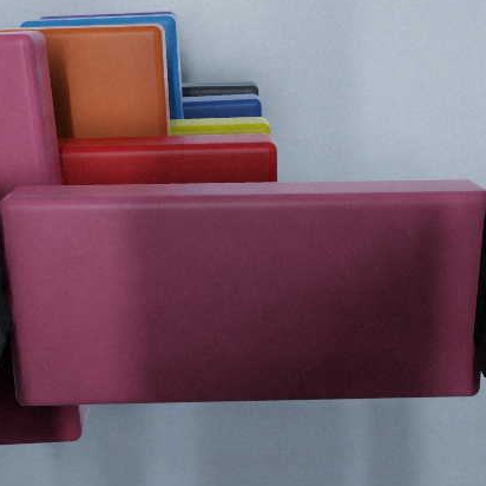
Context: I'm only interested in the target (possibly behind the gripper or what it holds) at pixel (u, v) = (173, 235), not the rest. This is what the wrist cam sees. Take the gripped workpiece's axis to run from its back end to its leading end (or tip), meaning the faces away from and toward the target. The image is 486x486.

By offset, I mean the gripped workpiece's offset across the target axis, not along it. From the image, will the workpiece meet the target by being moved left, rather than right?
Yes

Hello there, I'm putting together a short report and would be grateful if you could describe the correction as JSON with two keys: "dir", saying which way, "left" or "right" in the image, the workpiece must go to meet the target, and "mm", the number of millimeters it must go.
{"dir": "left", "mm": 7.6}

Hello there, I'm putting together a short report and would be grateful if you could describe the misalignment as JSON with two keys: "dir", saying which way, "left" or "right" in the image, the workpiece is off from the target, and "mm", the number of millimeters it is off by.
{"dir": "right", "mm": 7.6}

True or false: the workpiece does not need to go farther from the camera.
True

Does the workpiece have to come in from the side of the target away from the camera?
Yes

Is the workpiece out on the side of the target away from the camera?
Yes

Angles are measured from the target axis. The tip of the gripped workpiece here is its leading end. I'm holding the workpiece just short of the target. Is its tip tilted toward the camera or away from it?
Away from the camera.

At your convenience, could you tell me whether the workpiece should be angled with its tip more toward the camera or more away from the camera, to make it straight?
Toward
